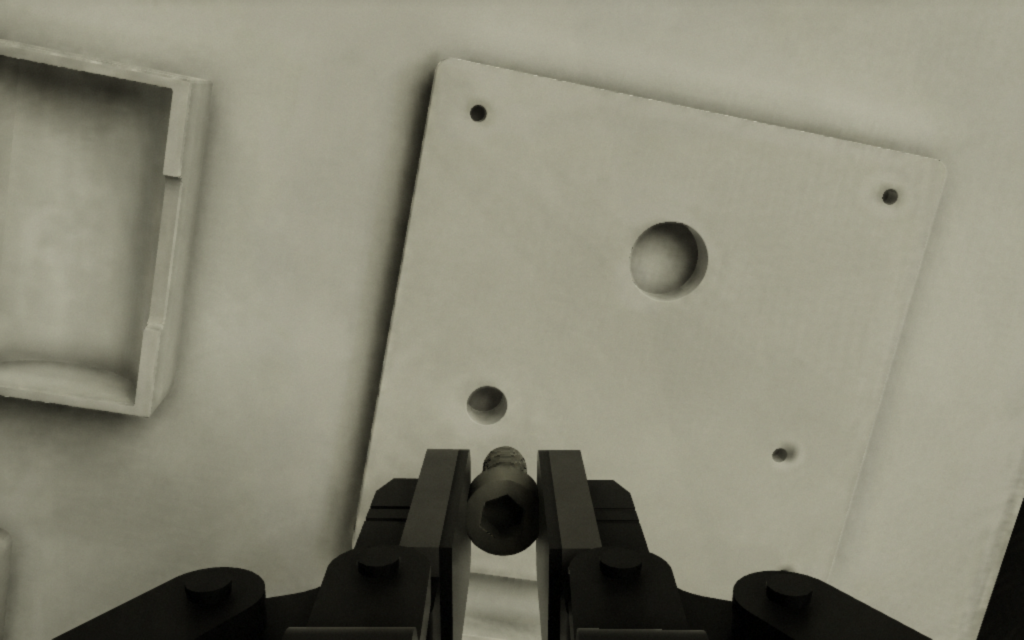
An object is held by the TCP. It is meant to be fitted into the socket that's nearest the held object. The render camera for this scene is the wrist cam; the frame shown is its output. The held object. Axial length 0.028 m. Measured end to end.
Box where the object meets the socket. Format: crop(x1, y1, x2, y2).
crop(370, 360, 590, 580)
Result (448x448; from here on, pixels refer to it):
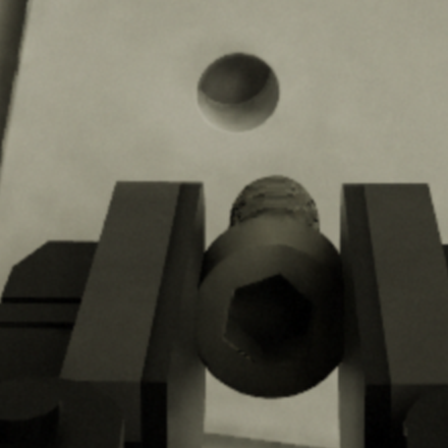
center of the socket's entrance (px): (238, 93)
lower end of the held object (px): (274, 218)
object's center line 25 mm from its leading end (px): (271, 310)
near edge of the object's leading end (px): (264, 176)
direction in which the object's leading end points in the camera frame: [0.00, -0.13, 0.99]
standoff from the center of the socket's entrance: 34.3 mm
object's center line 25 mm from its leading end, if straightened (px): (305, 341)
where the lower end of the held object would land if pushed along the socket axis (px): (244, 96)
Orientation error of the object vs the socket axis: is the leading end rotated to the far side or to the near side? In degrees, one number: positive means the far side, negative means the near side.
7.1
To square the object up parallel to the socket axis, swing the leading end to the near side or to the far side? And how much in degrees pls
near side, 7.1°
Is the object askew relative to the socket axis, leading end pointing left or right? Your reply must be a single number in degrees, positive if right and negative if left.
4.5
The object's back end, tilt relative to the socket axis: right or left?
left
